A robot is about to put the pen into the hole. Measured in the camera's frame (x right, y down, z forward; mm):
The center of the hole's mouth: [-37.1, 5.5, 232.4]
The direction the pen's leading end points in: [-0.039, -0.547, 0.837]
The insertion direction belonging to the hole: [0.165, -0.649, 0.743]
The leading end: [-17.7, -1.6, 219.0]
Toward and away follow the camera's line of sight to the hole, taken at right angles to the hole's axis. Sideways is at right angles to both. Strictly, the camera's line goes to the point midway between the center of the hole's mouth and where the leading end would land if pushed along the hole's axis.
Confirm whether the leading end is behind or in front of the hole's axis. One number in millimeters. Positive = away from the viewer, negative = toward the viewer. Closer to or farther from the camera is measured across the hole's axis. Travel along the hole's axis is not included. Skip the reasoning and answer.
-20.2

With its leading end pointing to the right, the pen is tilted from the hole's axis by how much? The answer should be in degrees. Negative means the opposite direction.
-8

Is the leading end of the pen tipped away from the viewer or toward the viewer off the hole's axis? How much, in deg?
away, 12 deg

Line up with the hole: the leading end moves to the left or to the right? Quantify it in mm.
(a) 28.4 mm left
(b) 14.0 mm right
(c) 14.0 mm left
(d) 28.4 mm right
c
